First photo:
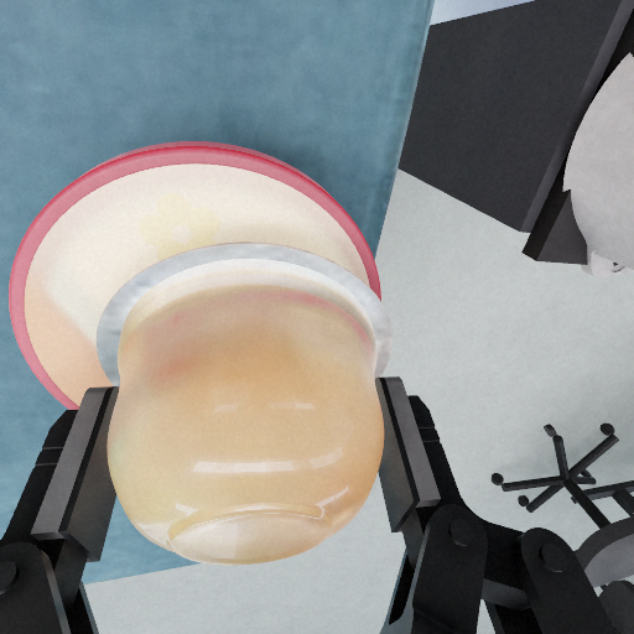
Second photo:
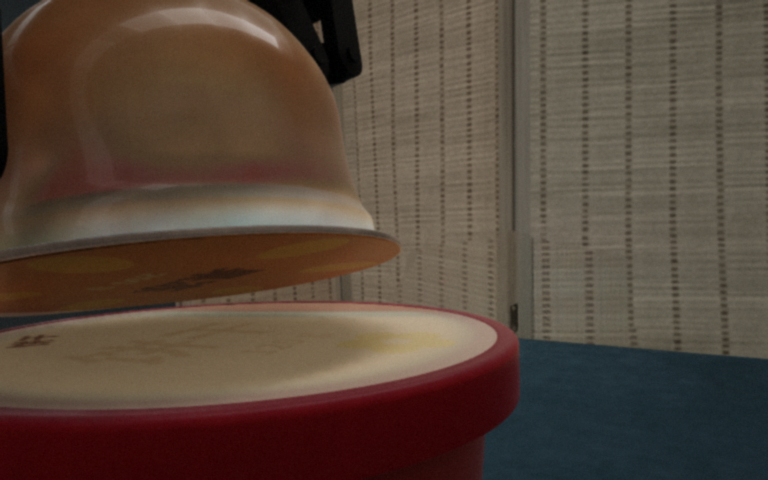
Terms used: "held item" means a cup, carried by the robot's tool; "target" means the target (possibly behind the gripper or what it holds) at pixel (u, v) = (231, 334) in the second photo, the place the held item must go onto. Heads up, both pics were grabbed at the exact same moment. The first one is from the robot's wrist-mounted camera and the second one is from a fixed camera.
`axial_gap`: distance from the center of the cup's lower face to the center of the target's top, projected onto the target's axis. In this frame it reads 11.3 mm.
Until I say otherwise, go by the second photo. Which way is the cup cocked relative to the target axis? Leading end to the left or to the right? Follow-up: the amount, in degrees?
Right, 3.7°

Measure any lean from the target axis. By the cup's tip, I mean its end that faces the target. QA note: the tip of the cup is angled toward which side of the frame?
Right

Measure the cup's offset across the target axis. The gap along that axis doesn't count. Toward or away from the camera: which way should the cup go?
Away from the camera

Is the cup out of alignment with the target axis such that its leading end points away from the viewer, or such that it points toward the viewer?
Toward
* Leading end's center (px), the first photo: [255, 367]
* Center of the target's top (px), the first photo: [216, 335]
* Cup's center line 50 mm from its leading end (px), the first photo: [255, 531]
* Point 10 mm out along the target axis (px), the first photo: [216, 353]
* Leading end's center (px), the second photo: [162, 285]
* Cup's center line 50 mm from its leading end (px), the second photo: [142, 51]
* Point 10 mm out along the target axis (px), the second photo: [229, 287]
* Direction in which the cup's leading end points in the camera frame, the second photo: [0.14, 0.98, -0.15]
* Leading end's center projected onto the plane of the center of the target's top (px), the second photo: [164, 341]
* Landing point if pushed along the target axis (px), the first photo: [253, 347]
